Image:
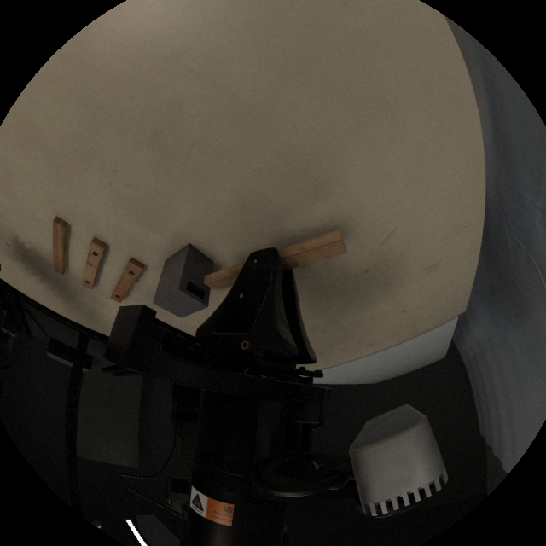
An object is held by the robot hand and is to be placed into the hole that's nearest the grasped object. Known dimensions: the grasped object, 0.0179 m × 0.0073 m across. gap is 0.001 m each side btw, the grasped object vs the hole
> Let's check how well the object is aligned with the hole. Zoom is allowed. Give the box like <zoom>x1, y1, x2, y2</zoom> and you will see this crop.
<zoom>140, 250, 240, 350</zoom>
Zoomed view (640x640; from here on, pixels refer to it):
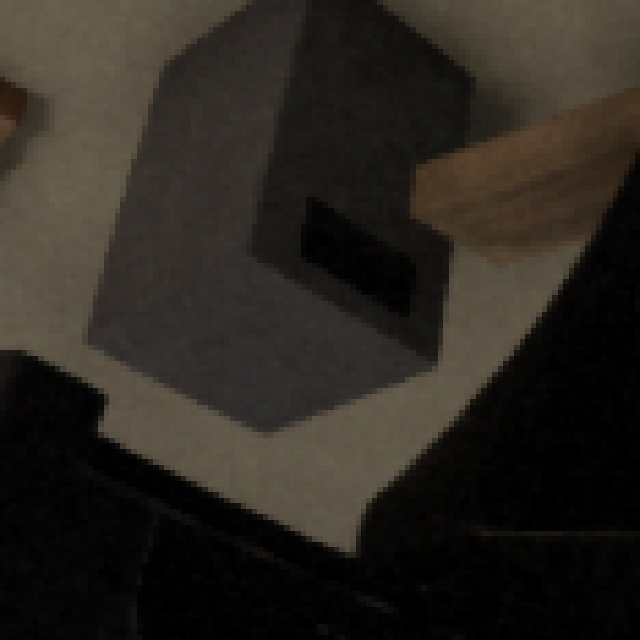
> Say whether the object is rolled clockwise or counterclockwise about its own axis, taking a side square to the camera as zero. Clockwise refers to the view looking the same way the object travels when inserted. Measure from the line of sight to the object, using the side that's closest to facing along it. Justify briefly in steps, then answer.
Across its leading end, its midline runs from [456, 242] to [460, 193]
Square to the camera, that would run from [466, 244] to [449, 191]
So it's rolled about 34° clockwise
Answer: clockwise
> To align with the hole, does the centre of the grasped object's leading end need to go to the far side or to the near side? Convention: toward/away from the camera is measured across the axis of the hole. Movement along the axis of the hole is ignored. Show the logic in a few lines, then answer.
Leading end at [458, 217], hole at [359, 258]
Gap along the axis ≈ 14.1 mm
Pushed straight in, it lands at [385, 252]
Its miss has a component of 26.4 px to the far side
Scale that way ≈ 4.95 px/mm
Offset = 26.4 / 4.95 = 5.3 mm
Answer: near side
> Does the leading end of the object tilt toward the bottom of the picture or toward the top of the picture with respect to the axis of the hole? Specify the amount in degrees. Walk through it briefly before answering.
Leading end at [458, 217]
20 mm back along its center line: [580, 177]
If it were straight, that would be at [573, 163]
The difference has a component of 15.9 px toward the bottom of the picture
At about 8.18 px/mm, that's 15.9 / 8.18 = 1.9 mm
Its rear end leans asin(1.9 / 20) = 5° that way, so its leading end points toward the top of the picture
Answer: up, 5°
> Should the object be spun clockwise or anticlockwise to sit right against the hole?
clockwise
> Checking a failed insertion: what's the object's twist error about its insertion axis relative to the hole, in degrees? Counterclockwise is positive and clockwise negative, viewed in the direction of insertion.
7°
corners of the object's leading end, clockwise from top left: [414, 165], [502, 218], [500, 267], [409, 216]
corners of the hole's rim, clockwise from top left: [309, 194], [417, 263], [409, 320], [297, 253]
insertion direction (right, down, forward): [-0.85, 0.36, 0.38]
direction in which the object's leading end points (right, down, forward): [-0.89, 0.27, 0.36]
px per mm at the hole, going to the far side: 5.1
